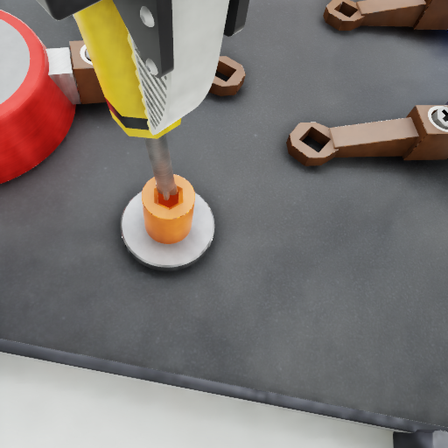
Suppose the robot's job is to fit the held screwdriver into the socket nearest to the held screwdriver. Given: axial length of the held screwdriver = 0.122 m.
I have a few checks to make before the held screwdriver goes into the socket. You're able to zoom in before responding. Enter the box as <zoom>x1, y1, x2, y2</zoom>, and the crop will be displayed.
<zoom>120, 140, 220, 240</zoom>
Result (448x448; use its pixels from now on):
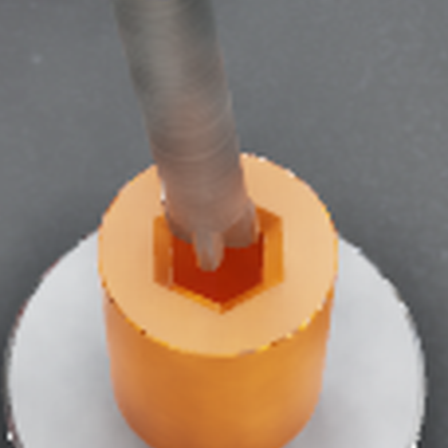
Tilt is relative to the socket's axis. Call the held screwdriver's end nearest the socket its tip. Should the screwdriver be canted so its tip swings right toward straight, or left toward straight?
Left
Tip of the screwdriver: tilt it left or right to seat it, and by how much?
Left by 6°
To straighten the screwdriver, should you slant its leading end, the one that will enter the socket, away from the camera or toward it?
toward
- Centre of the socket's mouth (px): (218, 249)
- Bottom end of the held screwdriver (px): (216, 239)
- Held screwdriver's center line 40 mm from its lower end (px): (171, 44)
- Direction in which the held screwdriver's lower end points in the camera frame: [-0.04, 0.38, 0.92]
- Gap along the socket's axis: 1.9 mm
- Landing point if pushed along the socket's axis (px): (216, 247)
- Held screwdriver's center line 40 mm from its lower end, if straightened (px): (217, 18)
